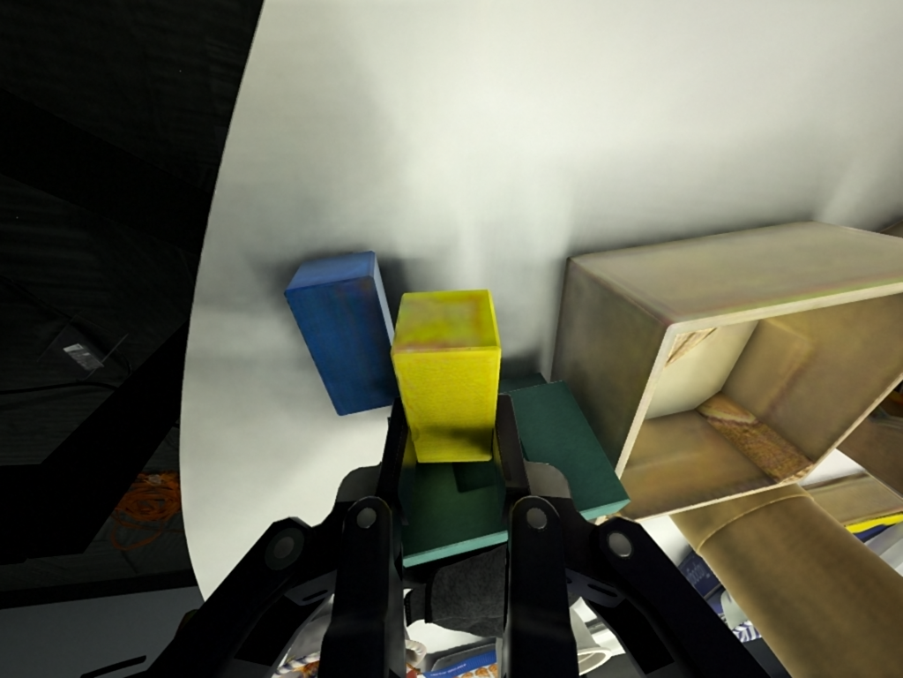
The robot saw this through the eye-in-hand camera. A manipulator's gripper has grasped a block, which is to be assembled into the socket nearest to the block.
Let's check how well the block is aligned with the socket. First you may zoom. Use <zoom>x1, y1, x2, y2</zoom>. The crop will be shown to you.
<zoom>310, 300, 570, 560</zoom>
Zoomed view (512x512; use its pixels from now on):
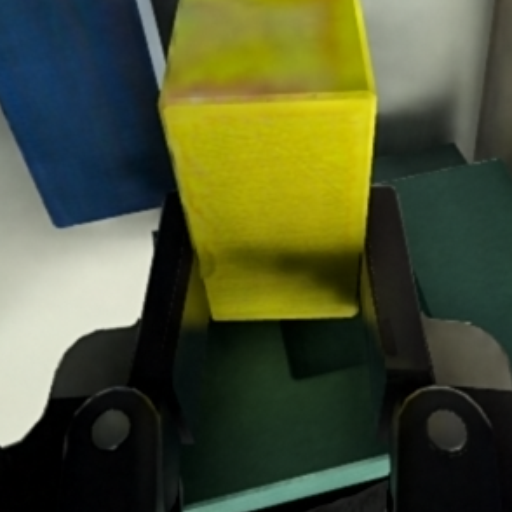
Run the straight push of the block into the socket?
No. Tilt the block's back end 6° towards the camera, pivoting on its leading end. Turn it 11° counterclockwise, as seen from its back end. Move the block 13 mm right and 5 mm towards the camera. Then guide it straight in.
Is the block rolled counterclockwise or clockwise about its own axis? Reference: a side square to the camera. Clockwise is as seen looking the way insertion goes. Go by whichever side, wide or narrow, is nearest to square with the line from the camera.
Clockwise
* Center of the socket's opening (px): (347, 291)
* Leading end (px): (283, 257)
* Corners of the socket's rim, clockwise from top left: (262, 243), (393, 215), (443, 345), (291, 382)
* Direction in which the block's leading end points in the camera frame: [0.05, 0.74, 0.67]
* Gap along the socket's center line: 6 mm
